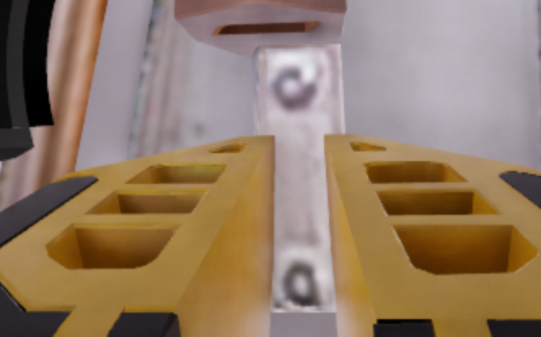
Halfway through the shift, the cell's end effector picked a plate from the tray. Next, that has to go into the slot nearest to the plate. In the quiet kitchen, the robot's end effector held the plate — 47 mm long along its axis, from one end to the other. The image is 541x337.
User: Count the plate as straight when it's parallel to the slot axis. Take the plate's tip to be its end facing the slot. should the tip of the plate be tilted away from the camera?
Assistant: yes
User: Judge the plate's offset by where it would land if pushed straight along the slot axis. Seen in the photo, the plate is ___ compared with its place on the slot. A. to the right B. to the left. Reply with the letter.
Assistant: A
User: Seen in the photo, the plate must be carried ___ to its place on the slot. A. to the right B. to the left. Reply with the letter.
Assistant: B
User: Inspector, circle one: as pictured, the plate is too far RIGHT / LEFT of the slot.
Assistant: Right
